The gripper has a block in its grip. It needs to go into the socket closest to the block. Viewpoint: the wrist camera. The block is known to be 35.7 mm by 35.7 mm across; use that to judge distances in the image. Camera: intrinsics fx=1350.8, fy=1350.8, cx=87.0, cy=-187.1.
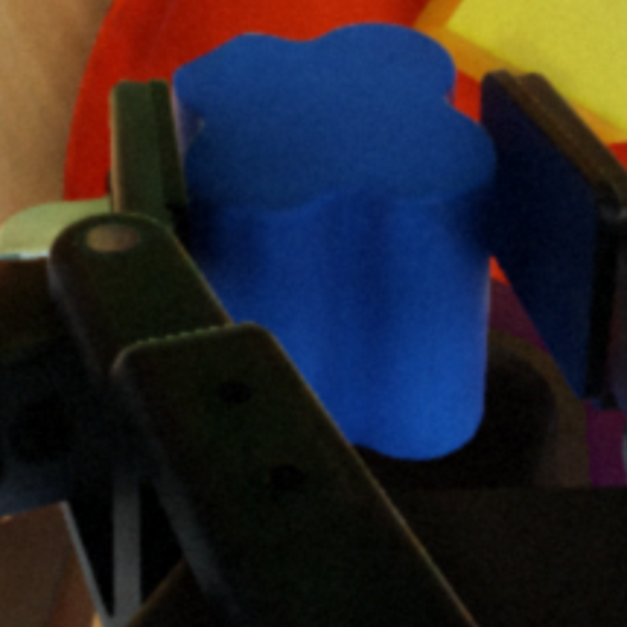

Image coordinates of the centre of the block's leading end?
[327, 353]
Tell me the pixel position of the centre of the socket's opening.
[415, 403]
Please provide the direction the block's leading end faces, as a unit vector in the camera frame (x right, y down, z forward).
[0.08, 0.91, 0.41]
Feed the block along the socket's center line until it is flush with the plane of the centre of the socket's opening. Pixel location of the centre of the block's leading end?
[319, 389]
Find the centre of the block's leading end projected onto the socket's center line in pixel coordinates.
[424, 367]
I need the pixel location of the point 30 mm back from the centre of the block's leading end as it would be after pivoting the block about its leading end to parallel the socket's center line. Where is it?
[371, 155]
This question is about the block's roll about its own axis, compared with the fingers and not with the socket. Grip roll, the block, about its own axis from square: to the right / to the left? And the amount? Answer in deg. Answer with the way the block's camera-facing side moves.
right, 1°
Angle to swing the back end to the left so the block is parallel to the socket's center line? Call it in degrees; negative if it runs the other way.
-9
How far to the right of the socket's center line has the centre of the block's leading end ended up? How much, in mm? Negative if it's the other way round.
-12.4
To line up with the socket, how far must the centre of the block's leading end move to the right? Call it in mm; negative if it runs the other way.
12.4
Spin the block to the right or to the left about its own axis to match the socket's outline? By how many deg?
left, 19°
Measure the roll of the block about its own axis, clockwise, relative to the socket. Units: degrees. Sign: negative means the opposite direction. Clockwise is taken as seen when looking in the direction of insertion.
-19
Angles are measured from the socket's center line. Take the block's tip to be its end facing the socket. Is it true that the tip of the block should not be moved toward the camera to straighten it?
No
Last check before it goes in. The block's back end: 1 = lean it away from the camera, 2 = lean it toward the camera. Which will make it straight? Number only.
1
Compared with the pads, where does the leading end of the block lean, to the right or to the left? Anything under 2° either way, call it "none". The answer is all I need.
right
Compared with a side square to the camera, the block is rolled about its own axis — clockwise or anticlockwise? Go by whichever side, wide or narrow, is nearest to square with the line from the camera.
anticlockwise
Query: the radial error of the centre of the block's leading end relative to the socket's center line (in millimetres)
13.0 mm
